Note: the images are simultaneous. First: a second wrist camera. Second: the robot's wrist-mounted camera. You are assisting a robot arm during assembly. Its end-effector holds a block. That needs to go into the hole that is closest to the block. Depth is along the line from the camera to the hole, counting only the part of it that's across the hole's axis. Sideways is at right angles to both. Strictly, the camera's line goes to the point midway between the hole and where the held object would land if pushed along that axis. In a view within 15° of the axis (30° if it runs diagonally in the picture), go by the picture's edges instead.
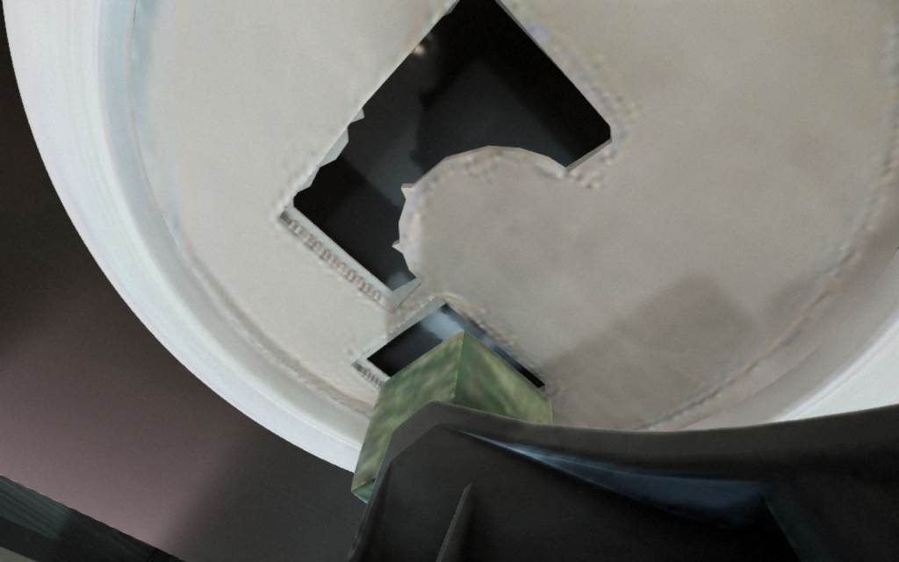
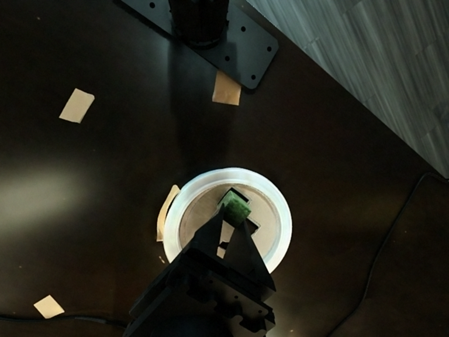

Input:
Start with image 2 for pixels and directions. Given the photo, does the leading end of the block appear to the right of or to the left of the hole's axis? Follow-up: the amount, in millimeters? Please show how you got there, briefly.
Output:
Leading end at (231, 204), hole at (234, 202)
Gap along the axis ≈ 4.1 mm
Pushed straight in, it lands at (231, 203)
Its miss has a component of 3.6 px to the left
Scale that way ≈ 0.72 px/mm
Offset = 3.6 / 0.72 = 5.0 mm
Answer: left, 5.0 mm

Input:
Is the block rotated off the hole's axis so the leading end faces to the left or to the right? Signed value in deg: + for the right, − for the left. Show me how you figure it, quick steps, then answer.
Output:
Leading end at (231, 204)
20 mm back along its center line: (233, 210)
If it were straight, that would be at (234, 210)
The difference has a component of 0.5 px to the left
At about 0.81 px/mm, that's 0.5 / 0.81 = 0.6 mm
Its rear end leans asin(0.6 / 20) = 2° that way, so its leading end points to the right
Answer: +2

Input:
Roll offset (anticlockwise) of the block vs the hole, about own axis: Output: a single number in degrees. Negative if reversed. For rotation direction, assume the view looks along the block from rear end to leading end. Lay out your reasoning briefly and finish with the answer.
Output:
Across its leading end, its midline runs from (224, 212) to (238, 196)
Matched to the hole, that would run from (225, 212) to (238, 195)
So it's rolled about 2° clockwise
Answer: -2

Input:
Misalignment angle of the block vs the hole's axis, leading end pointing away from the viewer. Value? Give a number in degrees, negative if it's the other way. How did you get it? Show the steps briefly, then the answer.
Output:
If it were straight, the block would be seen about 24° from end-on
It's seen about 23° from end-on
Its rear end leans 24 - 23 = 1° toward the viewer, so its leading end points away from the viewer
Answer: +1
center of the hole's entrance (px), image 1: (447, 377)
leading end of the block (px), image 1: (465, 390)
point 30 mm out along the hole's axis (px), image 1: (422, 486)
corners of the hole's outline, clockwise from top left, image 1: (349, 366), (437, 296), (550, 388), (454, 441)
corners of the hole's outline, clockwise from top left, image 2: (231, 184), (252, 199), (237, 218), (216, 204)
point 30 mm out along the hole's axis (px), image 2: (239, 211)
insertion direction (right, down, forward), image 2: [-0.12, -0.15, 0.98]
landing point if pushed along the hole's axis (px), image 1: (467, 377)
